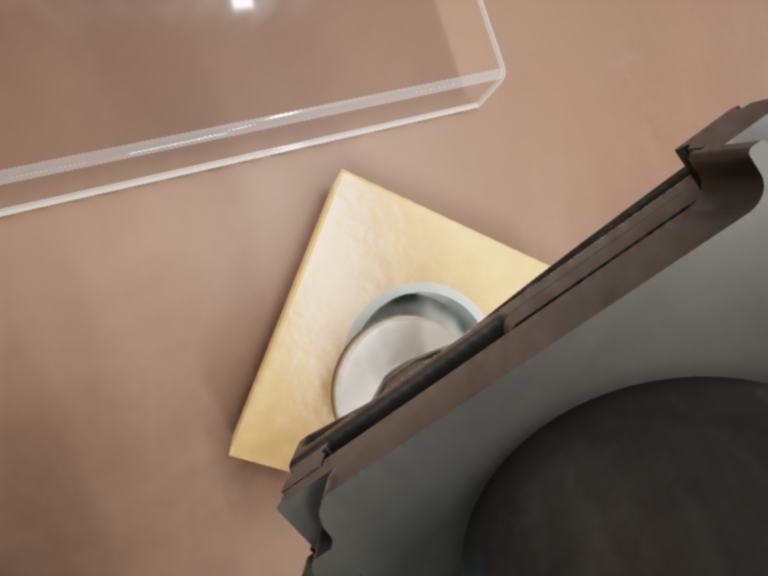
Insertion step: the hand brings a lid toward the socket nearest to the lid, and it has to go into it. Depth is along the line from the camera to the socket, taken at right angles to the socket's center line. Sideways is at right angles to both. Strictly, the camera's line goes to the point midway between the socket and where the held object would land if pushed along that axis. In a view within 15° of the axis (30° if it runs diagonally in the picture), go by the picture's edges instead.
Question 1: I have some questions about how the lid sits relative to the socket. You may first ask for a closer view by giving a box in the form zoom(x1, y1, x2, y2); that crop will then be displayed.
zoom(250, 190, 570, 510)
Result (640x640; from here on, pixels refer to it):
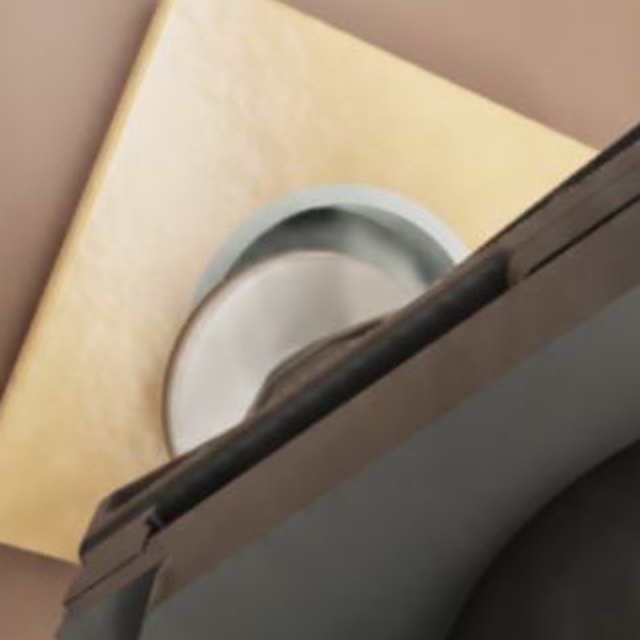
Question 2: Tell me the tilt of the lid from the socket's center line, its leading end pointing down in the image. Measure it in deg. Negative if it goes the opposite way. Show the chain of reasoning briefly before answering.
Leading end at [308, 398]
10 mm back along its center line: [325, 407]
If it were straight, that would be at [325, 406]
The difference has a component of 1.0 px down in the image
At about 5.22 px/mm, that's 1.0 / 5.22 = 0.2 mm
Its rear end leans asin(0.2 / 10) = 1° that way, so its leading end points up in the image
So: -1
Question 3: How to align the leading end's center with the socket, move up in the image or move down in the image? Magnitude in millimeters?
up, 11.9 mm
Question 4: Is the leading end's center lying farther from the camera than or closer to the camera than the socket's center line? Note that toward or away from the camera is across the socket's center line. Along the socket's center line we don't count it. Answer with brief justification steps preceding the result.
Leading end at [308, 398], socket at [349, 352]
Gap along the axis ≈ 4.4 mm
Pushed straight in, it lands at [301, 394]
Its miss has a component of 30.9 px closer to the camera
Scale that way ≈ 4.38 px/mm
Offset = 30.9 / 4.38 = 7.1 mm
So: closer
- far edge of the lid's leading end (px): [434, 443]
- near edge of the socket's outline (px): [213, 300]
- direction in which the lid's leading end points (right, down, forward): [-0.28, 0.05, 0.96]
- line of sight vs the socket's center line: 23°
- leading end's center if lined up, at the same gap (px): [357, 354]
